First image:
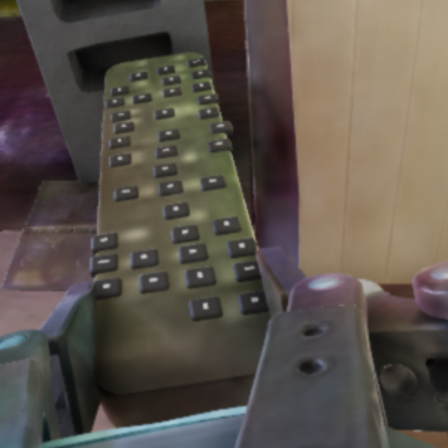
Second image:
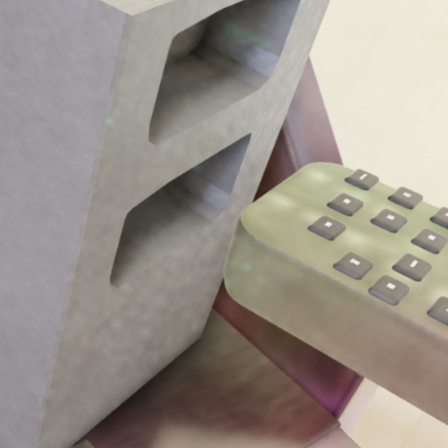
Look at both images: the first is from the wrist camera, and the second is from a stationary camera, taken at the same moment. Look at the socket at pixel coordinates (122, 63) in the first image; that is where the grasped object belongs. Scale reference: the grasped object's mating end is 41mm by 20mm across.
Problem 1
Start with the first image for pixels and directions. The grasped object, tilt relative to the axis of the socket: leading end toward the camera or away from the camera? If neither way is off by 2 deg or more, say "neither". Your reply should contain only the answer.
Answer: away
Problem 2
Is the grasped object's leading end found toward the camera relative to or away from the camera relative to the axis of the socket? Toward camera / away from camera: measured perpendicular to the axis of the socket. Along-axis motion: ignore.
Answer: toward
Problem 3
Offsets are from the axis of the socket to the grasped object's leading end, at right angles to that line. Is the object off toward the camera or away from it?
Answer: toward
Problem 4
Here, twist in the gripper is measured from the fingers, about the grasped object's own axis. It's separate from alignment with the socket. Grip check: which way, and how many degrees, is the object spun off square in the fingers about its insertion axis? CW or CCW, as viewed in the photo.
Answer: CW 2°
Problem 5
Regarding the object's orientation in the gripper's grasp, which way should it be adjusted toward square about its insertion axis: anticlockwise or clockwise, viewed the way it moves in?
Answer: Anticlockwise
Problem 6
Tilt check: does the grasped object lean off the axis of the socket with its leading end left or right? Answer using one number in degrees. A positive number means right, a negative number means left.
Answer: 0
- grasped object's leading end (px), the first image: (157, 74)
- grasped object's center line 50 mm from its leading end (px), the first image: (164, 144)
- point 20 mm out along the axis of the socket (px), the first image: (123, 89)
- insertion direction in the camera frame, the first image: [-0.07, -0.58, 0.81]
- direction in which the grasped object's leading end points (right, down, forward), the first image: [-0.07, -0.52, 0.85]
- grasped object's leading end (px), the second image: (264, 217)
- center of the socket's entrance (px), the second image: (181, 211)
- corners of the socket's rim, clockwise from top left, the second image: (128, 206), (253, 130), (223, 215), (104, 298)
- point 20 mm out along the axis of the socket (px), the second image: (260, 261)
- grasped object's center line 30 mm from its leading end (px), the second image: (396, 284)
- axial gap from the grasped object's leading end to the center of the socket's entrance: 12 mm
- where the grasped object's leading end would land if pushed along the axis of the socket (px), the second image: (217, 189)
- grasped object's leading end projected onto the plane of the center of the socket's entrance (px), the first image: (155, 59)
